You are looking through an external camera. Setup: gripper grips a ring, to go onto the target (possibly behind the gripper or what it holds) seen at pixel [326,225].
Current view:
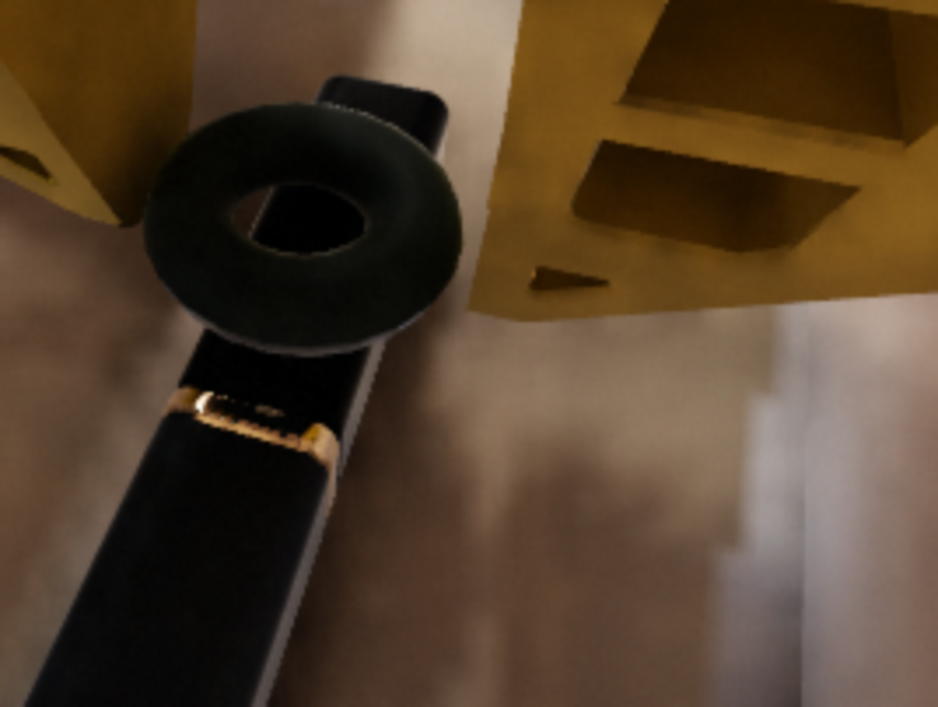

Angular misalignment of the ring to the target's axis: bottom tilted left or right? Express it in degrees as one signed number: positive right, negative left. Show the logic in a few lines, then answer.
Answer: Bottom at (299, 246)
10 mm back along its center line: (305, 149)
If it were straight, that would be at (300, 157)
The difference has a component of 4.3 px right
At about 13.16 px/mm, that's 4.3 / 13.16 = 0.3 mm
Its tail end leans asin(0.3 / 10) = 2° that way, so its bottom points left
Answer: -2

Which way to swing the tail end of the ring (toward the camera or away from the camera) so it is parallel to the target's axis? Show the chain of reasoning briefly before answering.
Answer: If it were straight, the ring would be seen about 42° from end-on
It's seen about 47° from end-on
Its tail end leans 47 - 42 = 5° away from the camera, so its bottom points toward the camera
Answer: toward

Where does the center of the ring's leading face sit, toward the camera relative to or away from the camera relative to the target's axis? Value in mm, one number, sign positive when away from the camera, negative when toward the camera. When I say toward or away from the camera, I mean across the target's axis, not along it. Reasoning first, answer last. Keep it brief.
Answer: Bottom at (299, 246), target at (326, 225)
Gap along the axis ≈ 4.3 mm
Pushed straight on, it lands at (299, 278)
Its miss has a component of 53.4 px toward the camera
Scale that way ≈ 8.22 px/mm
Offset = 53.4 / 8.22 = 6.5 mm
Answer: -6.5
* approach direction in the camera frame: [0.03, 0.59, 0.81]
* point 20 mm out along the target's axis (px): (335, 39)
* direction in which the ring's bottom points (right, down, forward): [-0.01, 0.65, 0.76]
